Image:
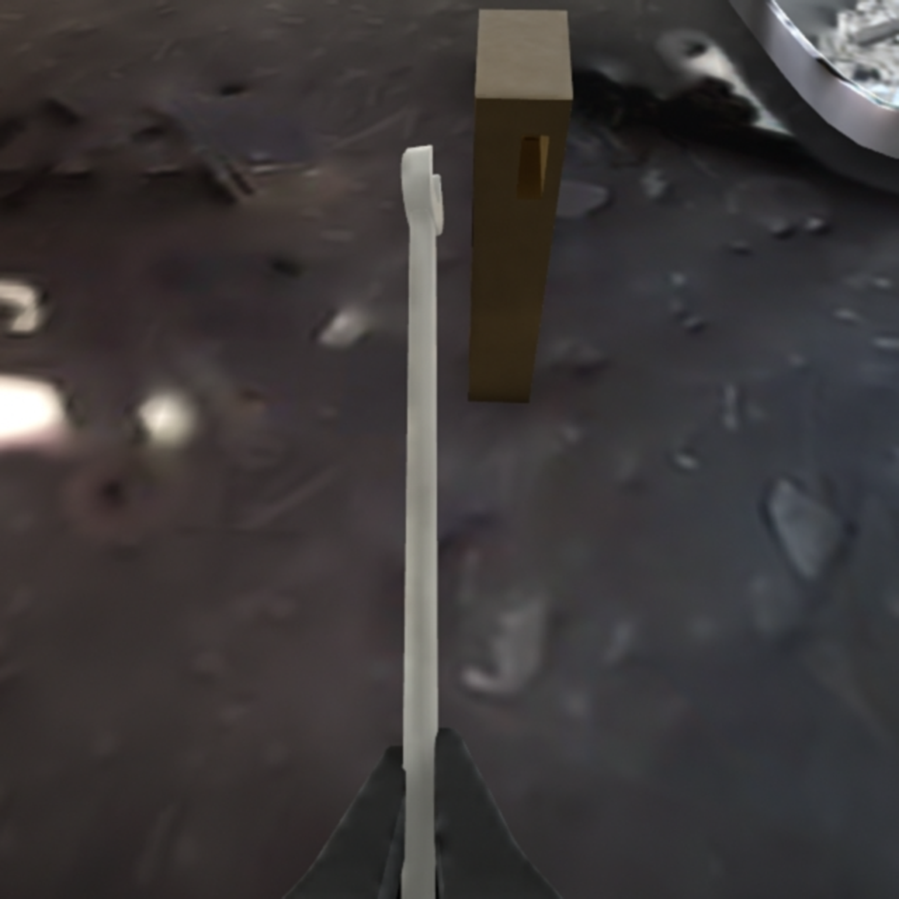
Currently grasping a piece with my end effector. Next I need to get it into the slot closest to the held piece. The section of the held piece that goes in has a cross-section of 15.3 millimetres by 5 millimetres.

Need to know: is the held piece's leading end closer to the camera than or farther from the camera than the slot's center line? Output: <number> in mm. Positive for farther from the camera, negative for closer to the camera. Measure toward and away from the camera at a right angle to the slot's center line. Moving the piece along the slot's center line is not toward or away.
-11.5
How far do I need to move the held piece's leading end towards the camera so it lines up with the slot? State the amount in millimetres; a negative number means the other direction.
-11.5
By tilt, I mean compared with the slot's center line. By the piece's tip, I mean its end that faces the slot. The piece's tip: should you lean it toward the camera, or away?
away
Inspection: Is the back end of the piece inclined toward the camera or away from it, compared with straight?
The back end is inclined 10° away from the camera.
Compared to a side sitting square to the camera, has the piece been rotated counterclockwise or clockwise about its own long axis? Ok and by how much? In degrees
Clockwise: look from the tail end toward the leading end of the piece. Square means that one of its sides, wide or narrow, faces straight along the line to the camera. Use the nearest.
counterclockwise, 12°
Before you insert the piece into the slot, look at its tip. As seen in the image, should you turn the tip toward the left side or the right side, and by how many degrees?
The right side, 3 degrees
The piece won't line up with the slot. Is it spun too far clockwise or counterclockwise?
It's spun 9° too far counterclockwise.
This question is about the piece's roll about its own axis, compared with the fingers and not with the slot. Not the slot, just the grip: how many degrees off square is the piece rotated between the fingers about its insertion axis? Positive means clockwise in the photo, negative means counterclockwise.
-10°
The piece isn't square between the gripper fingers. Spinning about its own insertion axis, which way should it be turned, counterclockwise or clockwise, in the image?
clockwise
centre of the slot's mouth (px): (532, 169)
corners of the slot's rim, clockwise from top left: (521, 135), (549, 135), (541, 199), (516, 199)
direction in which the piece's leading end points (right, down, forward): [-0.01, -0.93, 0.37]
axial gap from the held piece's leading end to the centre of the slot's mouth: 14.3 mm
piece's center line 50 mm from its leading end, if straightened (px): (401, 369)
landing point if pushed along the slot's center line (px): (428, 116)
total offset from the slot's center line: 24.7 mm
